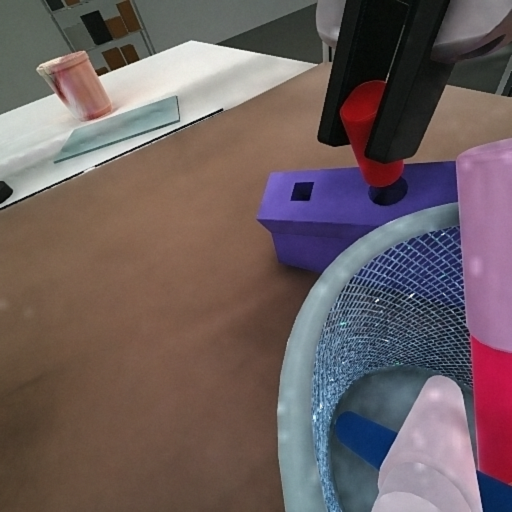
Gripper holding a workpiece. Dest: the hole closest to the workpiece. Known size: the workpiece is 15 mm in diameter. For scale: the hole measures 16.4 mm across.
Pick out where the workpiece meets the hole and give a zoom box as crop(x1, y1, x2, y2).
crop(290, 80, 480, 270)
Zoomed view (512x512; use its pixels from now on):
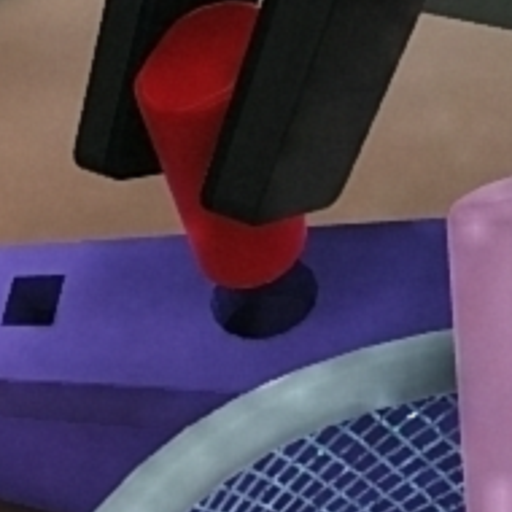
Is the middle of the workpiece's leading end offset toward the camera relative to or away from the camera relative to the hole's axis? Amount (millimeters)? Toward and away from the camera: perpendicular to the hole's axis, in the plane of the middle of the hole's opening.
Toward, 1.6 mm
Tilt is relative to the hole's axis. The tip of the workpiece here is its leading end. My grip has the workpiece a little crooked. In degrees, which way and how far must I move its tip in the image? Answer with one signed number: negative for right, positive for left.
2°
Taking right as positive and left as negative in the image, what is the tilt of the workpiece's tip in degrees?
2°
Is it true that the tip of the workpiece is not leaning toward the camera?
Yes
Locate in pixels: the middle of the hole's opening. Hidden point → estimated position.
(262, 296)
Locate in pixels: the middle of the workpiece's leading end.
(250, 249)
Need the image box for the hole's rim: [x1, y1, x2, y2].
[211, 254, 317, 338]
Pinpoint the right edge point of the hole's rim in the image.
(317, 282)
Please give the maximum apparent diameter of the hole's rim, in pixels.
109 px
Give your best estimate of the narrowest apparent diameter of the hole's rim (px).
81 px
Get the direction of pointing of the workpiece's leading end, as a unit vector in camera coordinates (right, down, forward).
[0.52, 0.28, 0.81]
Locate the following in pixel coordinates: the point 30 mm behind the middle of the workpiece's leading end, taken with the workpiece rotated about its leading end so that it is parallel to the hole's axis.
(225, 102)
